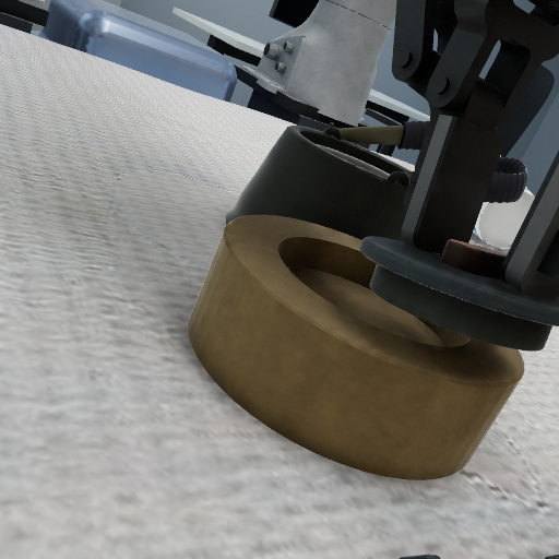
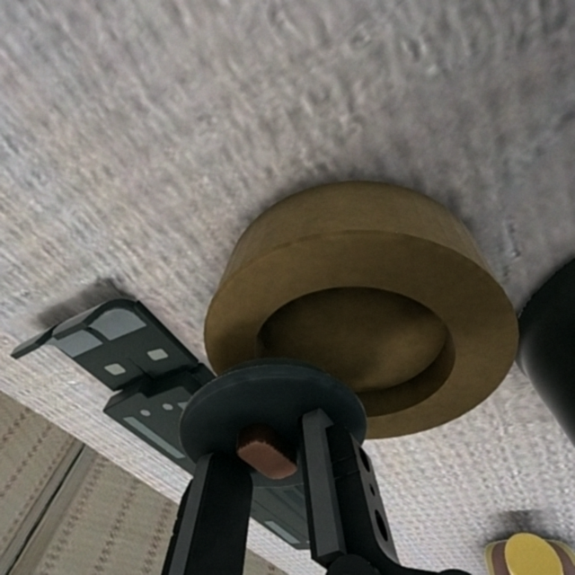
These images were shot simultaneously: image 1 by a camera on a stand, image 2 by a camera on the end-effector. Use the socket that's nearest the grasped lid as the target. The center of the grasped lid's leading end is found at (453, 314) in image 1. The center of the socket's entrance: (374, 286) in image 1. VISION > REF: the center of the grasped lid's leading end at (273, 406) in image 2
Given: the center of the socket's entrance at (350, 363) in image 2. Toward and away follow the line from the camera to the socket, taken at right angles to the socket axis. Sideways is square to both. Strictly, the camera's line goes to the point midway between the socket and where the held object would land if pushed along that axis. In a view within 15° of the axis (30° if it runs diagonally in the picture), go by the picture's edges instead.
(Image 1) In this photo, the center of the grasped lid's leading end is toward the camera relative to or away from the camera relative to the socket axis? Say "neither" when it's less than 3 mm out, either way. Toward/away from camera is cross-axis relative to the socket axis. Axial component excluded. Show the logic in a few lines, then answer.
Image 1: leading end at (453, 314), socket at (374, 286)
Image 2: leading end at (273, 406), socket at (350, 363)
Let g be the gap along the axis, d the offset away from image 1's camera, and s the offset to the right in image 1
s ≈ 23.9 mm
In image 1 it looks 2.8 mm out along the axis: 0.96 g + 0.29 d - 0.02 s = 2.8
In image 2 it looks -27.3 mm across the axis (right is positive): 0.89 d - 0.45 s = -27.3
Solving: g = 9.0 mm, d = -18.6 mm
Answer: toward
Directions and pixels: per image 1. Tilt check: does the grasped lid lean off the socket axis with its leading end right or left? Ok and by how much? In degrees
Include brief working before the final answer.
Leading end at (453, 314)
10 mm back along its center line: (466, 280)
If it were straight, that would be at (471, 283)
The difference has a component of 5.2 px left
At about 3.79 px/mm, that's 5.2 / 3.79 = 1.4 mm
Its tail end leans asin(1.4 / 10) = 8° that way, so its leading end points right
Answer: right, 8 degrees
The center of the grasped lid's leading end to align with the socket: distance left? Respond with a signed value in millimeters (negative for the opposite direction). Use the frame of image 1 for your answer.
+23.9
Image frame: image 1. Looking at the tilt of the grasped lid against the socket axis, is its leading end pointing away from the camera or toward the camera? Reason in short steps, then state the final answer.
Leading end at (453, 314)
10 mm back along its center line: (466, 280)
If it were straight, that would be at (471, 283)
The difference has a component of 1.0 px away from the camera
At about 0.85 px/mm, that's 1.0 / 0.85 = 1.2 mm
Its tail end leans asin(1.2 / 10) = 7° that way, so its leading end points toward the camera
Answer: toward
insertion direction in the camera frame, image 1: [-0.38, 0.86, 0.34]
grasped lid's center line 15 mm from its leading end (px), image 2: (274, 446)
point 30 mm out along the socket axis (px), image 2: (353, 450)
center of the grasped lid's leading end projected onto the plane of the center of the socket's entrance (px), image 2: (277, 385)
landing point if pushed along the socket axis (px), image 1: (438, 341)
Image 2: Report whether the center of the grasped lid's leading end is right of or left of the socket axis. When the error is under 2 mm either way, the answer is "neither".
left
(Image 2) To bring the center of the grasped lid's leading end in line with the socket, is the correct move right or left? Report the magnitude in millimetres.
right, 25.4 mm
